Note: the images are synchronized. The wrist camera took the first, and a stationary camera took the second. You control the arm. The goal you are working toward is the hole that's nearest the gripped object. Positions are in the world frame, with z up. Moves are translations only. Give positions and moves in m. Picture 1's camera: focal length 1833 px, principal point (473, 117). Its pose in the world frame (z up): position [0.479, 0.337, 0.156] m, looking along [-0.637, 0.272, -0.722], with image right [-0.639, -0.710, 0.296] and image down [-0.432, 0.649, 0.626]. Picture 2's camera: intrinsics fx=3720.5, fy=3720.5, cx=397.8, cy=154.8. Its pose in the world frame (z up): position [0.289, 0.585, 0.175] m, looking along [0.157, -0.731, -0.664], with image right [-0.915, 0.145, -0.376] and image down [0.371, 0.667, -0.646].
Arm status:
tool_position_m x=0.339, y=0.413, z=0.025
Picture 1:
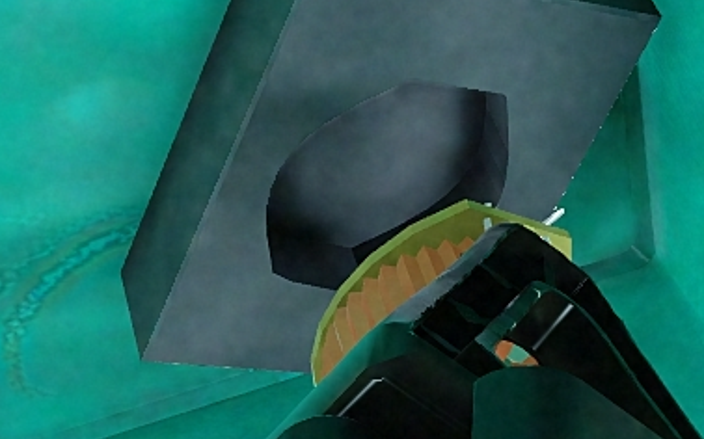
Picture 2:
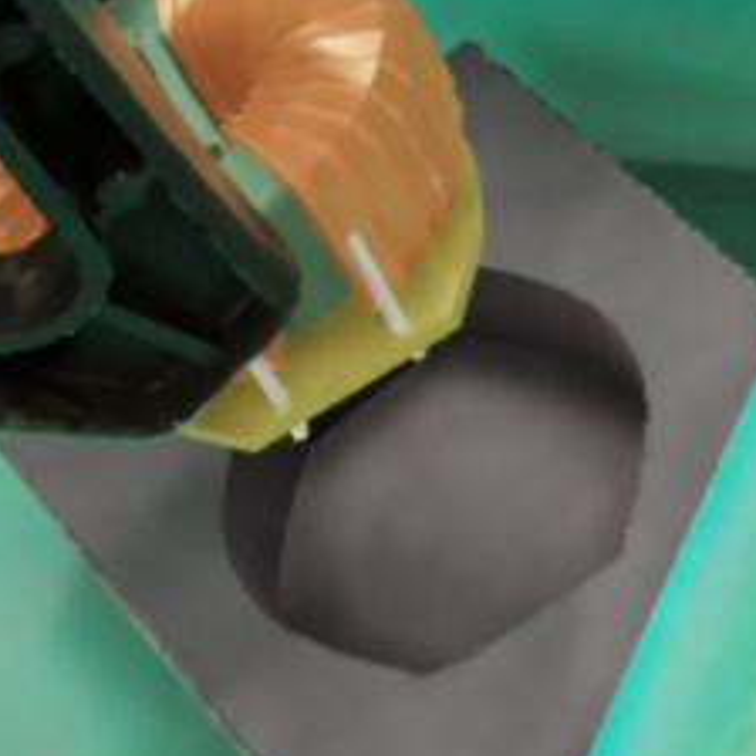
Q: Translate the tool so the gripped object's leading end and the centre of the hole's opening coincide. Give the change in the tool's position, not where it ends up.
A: x=-0.002, y=0.001, z=-0.023
